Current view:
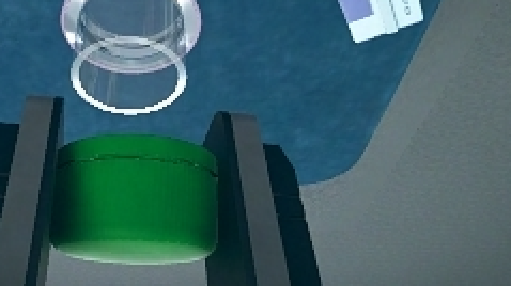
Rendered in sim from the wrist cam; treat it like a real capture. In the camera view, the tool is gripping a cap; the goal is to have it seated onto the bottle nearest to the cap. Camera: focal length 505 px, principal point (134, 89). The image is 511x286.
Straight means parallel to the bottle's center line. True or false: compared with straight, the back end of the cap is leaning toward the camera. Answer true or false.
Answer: false
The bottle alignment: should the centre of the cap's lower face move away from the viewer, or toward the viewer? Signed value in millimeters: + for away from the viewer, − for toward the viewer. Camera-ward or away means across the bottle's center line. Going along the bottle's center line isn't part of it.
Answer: -1.5
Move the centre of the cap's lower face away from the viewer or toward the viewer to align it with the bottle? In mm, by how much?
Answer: Toward, 1.5 mm
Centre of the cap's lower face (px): (135, 161)
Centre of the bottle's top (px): (128, 78)
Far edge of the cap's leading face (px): (134, 182)
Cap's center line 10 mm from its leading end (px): (134, 214)
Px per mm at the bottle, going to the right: 4.6
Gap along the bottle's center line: 19.9 mm
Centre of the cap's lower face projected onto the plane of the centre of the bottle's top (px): (138, 83)
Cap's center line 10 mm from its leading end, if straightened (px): (134, 209)
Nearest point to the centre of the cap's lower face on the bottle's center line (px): (124, 156)
